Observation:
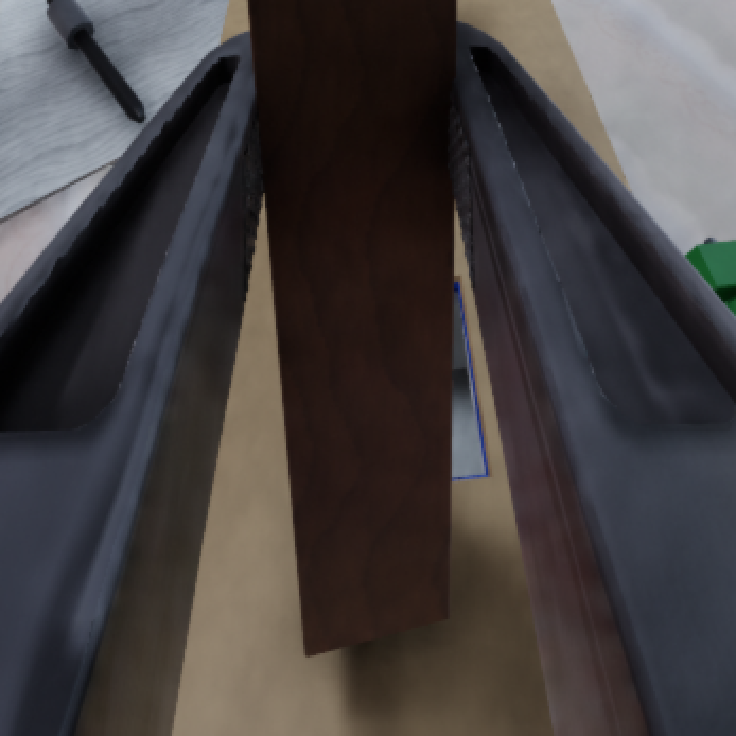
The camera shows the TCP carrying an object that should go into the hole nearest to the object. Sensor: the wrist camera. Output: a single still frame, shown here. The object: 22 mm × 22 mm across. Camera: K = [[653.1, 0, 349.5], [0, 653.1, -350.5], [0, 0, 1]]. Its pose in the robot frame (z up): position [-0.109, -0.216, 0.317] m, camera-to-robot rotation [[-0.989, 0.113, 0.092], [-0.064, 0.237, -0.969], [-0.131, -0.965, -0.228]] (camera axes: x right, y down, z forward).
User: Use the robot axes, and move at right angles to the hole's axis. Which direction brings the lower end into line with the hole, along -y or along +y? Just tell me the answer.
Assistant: -y
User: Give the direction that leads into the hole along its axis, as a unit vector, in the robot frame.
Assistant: [0.00, 0.00, -1.00]
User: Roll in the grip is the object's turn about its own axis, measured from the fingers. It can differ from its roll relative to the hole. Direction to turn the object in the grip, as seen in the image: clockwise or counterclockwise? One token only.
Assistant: clockwise
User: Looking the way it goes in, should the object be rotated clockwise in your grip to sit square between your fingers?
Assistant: Yes
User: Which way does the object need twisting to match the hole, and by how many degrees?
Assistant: Clockwise, 7°
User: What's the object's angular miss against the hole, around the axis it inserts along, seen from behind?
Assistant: 7 degrees counterclockwise
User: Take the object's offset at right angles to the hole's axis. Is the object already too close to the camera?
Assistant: Yes
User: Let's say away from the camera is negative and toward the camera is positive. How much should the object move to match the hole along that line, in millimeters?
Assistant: -24.0 mm
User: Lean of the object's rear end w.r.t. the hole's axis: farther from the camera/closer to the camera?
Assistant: closer
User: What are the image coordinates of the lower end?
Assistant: (366, 530)
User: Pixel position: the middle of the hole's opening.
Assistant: (415, 371)
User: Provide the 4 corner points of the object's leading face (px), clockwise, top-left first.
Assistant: (297, 452), (414, 425), (448, 623), (306, 662)
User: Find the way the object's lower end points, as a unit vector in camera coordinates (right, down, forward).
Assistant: [0.03, 0.97, 0.26]
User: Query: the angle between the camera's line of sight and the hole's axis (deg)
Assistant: 29 degrees
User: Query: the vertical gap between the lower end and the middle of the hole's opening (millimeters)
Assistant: 11.9 mm
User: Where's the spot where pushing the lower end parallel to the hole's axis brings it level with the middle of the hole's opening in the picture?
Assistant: (375, 577)
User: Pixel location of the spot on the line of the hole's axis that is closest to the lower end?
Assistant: (409, 330)
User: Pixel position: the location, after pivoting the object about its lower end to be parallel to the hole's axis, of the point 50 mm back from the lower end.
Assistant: (323, 308)
